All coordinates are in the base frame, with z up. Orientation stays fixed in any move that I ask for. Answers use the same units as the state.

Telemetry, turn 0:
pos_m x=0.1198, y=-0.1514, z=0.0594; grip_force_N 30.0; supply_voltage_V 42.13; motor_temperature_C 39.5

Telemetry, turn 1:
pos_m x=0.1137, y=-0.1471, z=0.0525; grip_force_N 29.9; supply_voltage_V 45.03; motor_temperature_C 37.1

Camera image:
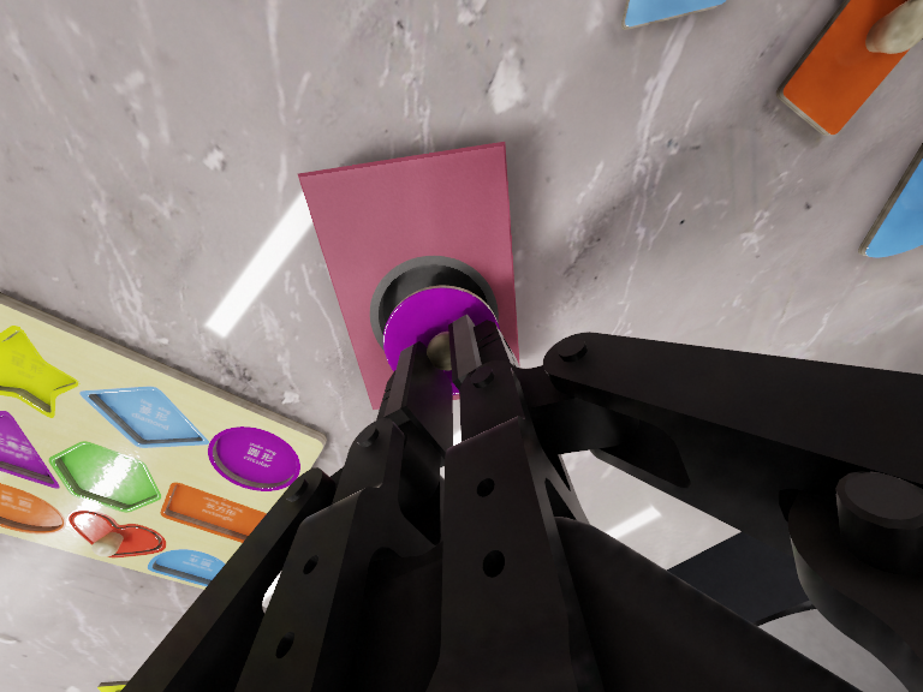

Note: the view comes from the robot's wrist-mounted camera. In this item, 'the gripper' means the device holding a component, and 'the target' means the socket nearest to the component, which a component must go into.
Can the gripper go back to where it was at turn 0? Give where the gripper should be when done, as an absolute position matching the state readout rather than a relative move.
x=0.1198, y=-0.1514, z=0.0594
